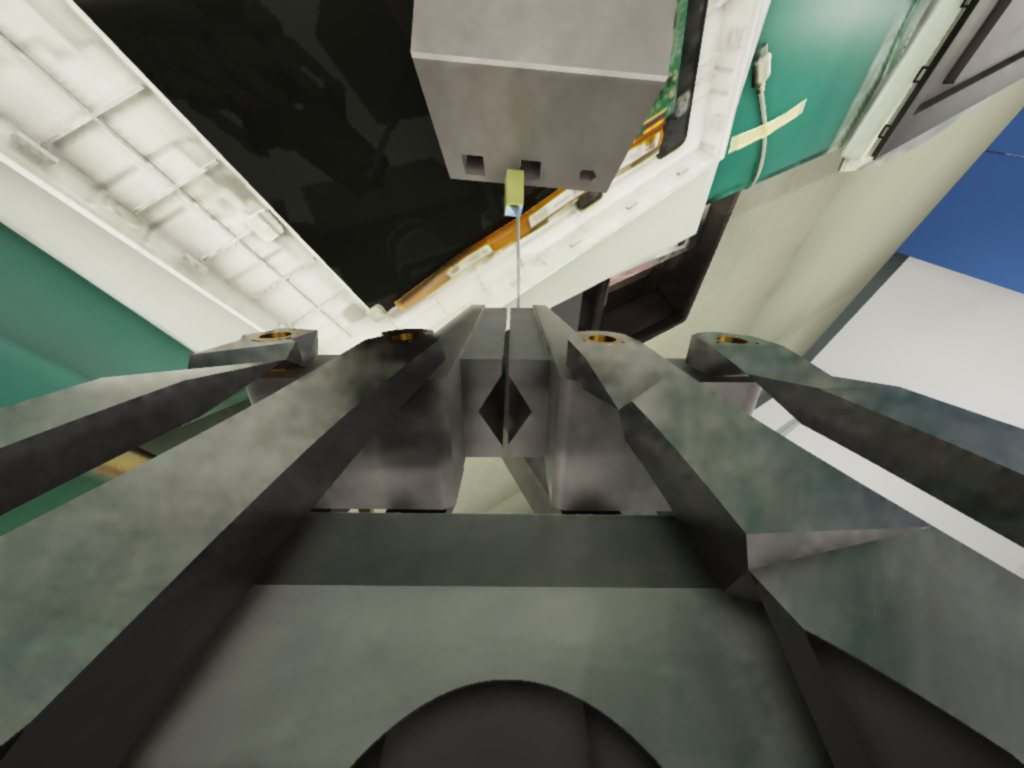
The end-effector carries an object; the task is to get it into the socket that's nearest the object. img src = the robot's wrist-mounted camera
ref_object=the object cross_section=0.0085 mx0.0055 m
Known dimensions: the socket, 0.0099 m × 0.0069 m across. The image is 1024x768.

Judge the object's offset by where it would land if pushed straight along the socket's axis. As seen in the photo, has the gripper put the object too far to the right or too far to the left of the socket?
It has put it too far to the left.

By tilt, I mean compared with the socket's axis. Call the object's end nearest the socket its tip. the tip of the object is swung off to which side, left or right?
left

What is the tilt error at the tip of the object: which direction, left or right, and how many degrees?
Left, 4°

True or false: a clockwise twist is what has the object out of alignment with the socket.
True

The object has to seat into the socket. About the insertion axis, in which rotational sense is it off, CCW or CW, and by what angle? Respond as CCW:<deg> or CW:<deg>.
CW:6

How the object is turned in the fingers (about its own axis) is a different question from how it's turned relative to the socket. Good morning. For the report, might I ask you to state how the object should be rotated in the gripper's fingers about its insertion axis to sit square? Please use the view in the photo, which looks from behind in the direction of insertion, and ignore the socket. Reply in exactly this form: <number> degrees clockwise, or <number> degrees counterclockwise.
6 degrees counterclockwise
